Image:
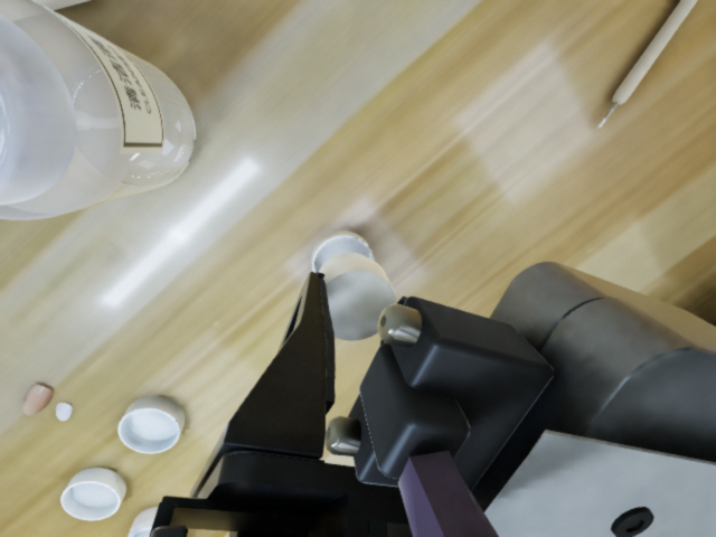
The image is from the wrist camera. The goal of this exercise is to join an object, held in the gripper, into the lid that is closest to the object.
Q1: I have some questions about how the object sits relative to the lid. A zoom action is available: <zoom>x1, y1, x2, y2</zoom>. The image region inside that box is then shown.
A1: <zoom>260, 190, 400, 330</zoom>
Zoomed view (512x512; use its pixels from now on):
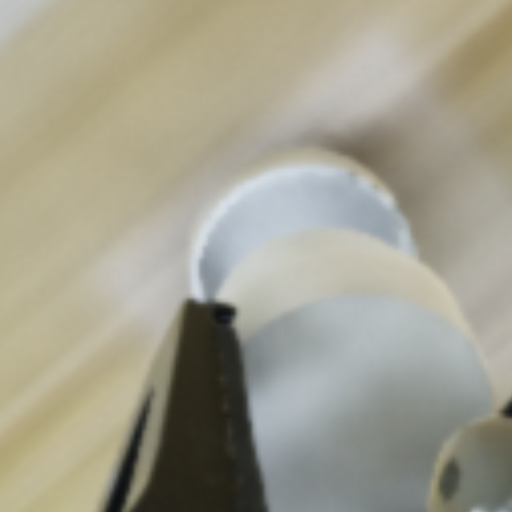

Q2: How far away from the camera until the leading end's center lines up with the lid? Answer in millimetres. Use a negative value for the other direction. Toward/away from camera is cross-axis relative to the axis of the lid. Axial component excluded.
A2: 2.7

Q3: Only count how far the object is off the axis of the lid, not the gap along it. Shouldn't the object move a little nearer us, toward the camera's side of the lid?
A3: No

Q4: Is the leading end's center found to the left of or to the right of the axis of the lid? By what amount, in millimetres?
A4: 0.3 mm left

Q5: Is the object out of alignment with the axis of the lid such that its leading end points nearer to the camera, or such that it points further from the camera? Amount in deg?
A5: 5° nearer
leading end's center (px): (320, 333)
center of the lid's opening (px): (305, 276)
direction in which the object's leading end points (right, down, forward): [-0.17, -0.42, 0.89]
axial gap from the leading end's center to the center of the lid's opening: 27.6 mm
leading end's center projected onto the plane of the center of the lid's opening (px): (298, 260)
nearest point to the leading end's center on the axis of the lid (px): (328, 351)
